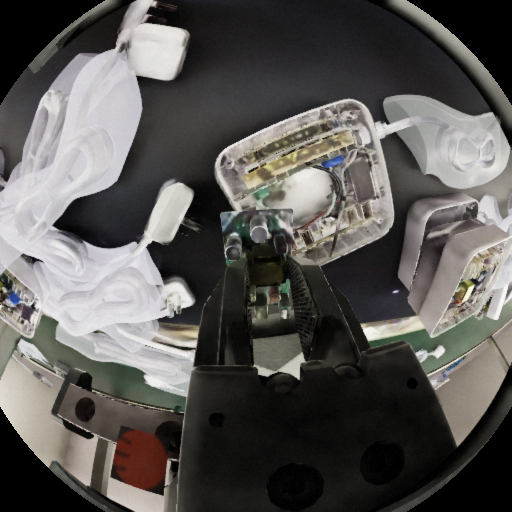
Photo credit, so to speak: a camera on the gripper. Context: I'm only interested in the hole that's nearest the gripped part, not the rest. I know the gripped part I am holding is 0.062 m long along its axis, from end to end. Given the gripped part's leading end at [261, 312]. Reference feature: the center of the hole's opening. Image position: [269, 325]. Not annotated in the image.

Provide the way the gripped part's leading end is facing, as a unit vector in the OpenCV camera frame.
[0.04, 0.86, 0.51]
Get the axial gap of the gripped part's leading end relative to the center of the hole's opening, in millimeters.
9.4 mm
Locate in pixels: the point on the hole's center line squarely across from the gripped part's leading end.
[267, 316]
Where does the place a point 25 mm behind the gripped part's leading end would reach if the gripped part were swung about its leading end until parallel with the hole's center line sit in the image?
[253, 282]
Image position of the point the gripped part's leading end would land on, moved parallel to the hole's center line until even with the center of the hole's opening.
[263, 321]
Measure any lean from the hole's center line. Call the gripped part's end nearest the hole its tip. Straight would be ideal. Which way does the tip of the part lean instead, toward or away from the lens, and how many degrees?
Toward the lens, 2°
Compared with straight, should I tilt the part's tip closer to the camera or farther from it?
Farther from the camera.
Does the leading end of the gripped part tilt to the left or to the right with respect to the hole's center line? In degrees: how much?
left, 9 degrees
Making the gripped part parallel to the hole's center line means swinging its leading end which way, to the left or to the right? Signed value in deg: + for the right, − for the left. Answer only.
9
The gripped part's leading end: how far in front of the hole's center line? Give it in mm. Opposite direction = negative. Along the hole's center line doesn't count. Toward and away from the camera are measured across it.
-4.4
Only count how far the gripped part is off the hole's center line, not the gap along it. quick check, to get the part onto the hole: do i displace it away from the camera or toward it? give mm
toward the camera, 4.4 mm
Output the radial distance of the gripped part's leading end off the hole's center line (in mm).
5.3 mm
